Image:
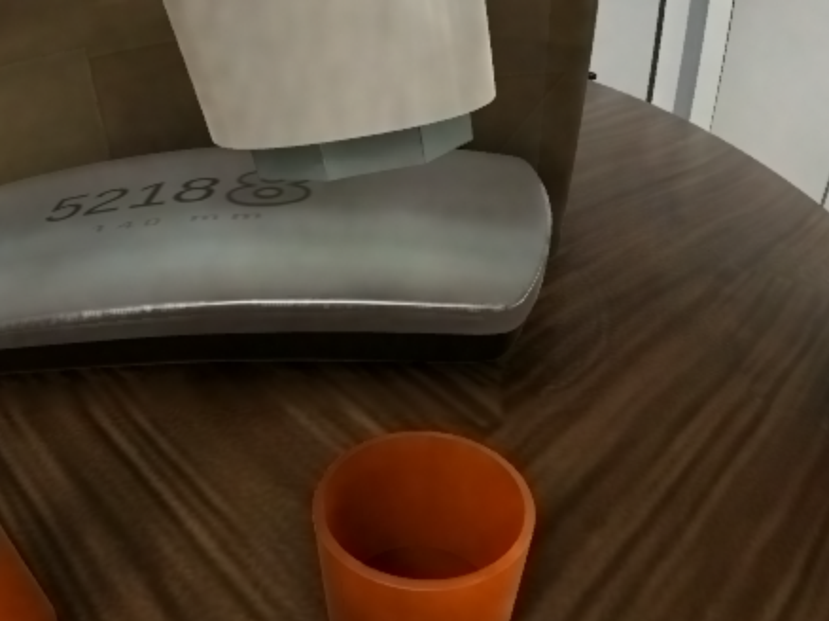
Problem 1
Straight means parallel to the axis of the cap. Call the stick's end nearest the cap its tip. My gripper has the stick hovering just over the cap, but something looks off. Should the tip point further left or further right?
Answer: Further left.
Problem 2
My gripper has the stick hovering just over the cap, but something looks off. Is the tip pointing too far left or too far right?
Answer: Too far right.
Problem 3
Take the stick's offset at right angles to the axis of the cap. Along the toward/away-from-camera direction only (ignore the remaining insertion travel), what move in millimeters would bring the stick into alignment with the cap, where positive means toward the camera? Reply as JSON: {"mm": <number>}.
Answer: {"mm": 5}
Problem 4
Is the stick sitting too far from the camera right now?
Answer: Yes
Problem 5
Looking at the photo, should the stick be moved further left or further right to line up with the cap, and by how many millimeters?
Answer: Further right, 6 mm
